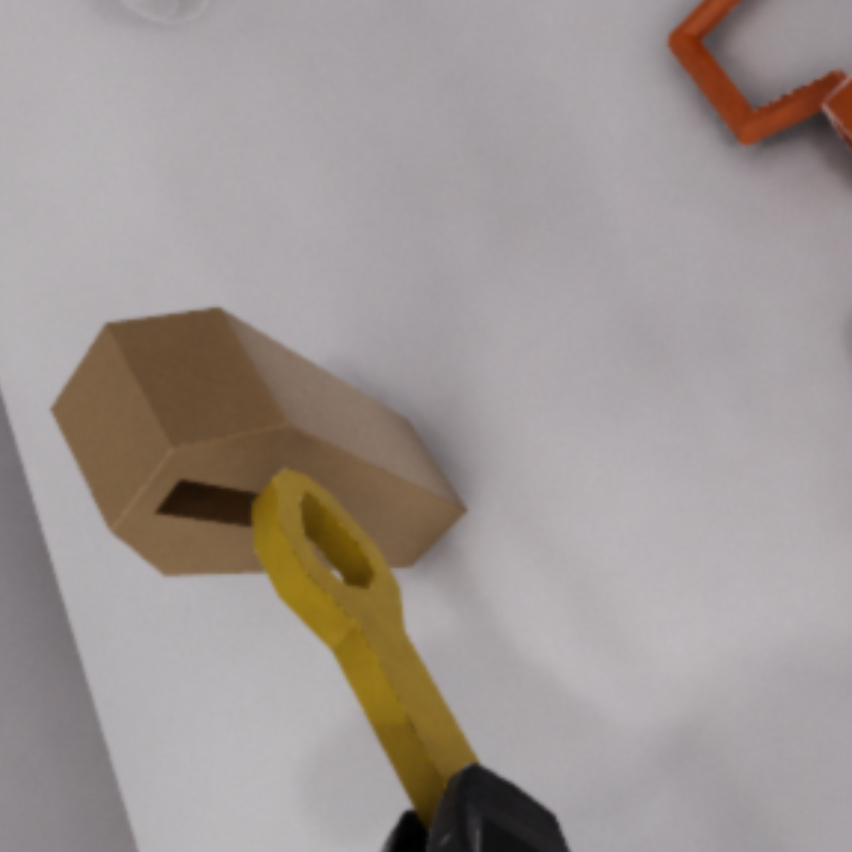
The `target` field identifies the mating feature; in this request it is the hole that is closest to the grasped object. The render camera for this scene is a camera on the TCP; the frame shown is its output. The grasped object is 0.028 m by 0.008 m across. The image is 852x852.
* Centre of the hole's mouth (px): (223, 505)
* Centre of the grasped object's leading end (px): (283, 484)
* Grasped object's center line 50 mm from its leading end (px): (390, 678)
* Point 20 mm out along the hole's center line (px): (262, 576)
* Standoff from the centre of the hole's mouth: 9.8 mm
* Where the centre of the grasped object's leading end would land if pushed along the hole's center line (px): (263, 449)

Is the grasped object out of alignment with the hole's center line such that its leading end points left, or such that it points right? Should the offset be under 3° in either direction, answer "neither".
neither

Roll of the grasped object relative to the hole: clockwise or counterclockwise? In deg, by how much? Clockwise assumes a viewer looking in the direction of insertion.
Clockwise, 1.4°

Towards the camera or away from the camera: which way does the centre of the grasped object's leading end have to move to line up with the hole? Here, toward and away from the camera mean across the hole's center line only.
Away

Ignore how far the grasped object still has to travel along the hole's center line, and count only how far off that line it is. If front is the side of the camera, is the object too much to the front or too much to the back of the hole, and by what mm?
Too much to the front, 11.3 mm.

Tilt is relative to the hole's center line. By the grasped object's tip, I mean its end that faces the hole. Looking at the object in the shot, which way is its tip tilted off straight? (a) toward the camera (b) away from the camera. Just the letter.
b

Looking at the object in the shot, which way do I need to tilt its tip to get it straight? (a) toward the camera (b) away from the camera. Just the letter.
a
